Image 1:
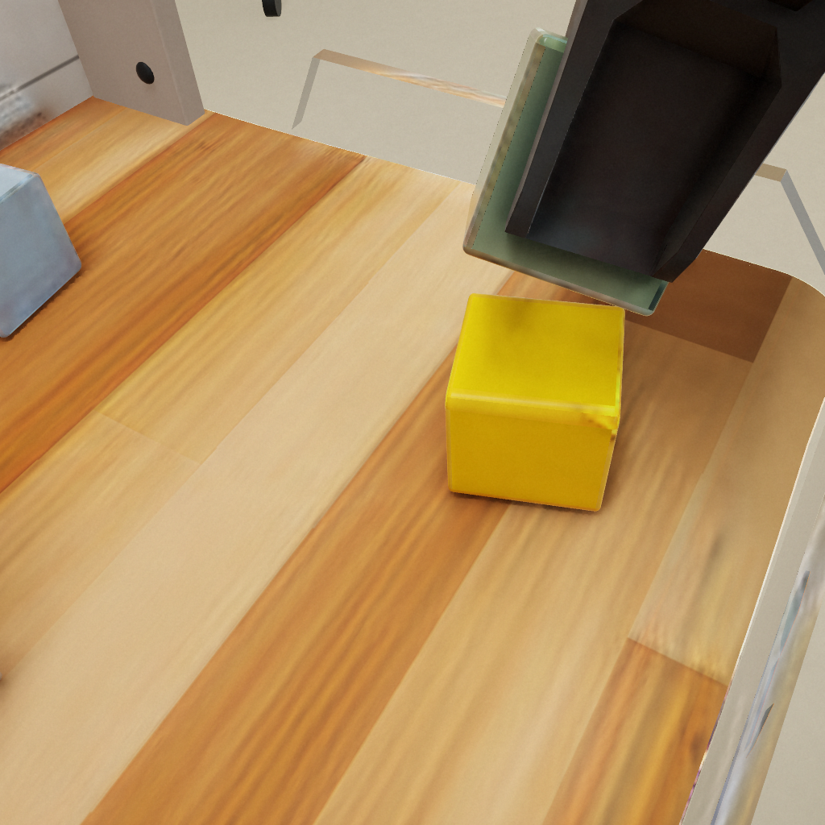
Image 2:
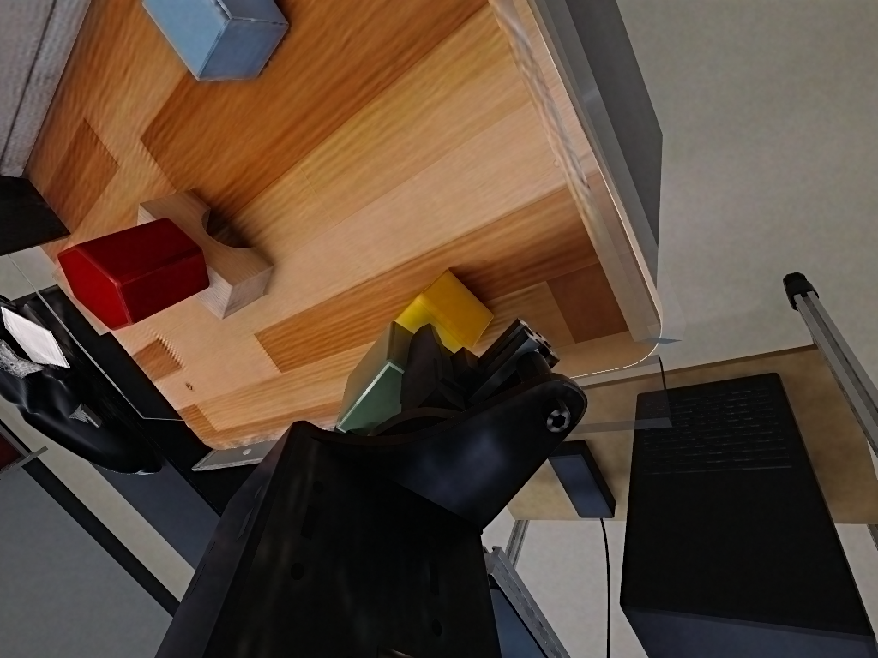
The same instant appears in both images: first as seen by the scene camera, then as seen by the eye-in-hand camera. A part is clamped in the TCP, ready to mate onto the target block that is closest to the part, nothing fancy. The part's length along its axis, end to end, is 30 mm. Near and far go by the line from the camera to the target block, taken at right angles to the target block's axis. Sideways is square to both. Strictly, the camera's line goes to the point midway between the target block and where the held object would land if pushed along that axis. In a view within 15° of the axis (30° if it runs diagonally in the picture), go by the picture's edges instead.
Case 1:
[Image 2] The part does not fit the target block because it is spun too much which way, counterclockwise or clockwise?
counterclockwise
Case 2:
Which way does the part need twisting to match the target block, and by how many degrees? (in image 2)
Clockwise, 3°
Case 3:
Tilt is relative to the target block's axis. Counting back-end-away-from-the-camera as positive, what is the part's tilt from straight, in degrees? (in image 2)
-23 degrees
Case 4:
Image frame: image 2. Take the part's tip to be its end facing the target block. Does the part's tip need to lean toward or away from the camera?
It needs to lean toward the camera.
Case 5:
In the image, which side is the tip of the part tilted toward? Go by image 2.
Left
